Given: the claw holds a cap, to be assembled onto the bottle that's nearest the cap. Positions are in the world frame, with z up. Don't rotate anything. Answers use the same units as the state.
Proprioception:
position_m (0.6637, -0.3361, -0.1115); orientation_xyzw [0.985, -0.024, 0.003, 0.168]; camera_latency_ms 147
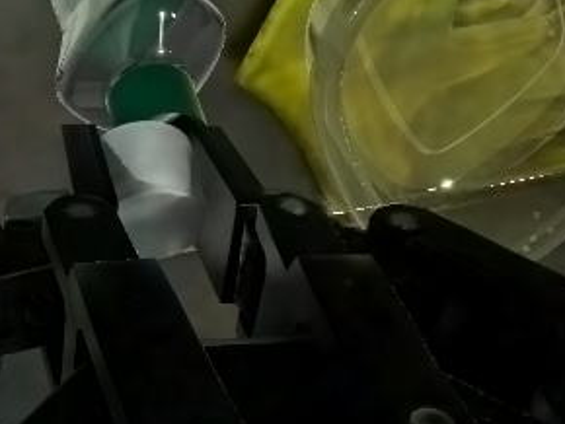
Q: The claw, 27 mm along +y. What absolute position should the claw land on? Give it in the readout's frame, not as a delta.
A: (0.6637, -0.3091, -0.1115)
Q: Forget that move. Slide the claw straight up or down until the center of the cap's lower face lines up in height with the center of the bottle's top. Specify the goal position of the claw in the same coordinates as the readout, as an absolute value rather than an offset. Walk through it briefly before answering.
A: Now at (0.6637, -0.3361, -0.1115)
Move by (0.0000, 0.0000, -0.0044)
x: 0.6637 + 0.0000 = 0.6637
y: -0.3361 + 0.0000 = -0.3361
z: -0.1115 - 0.0044 = -0.1159
Final answer: (0.6637, -0.3361, -0.1159)
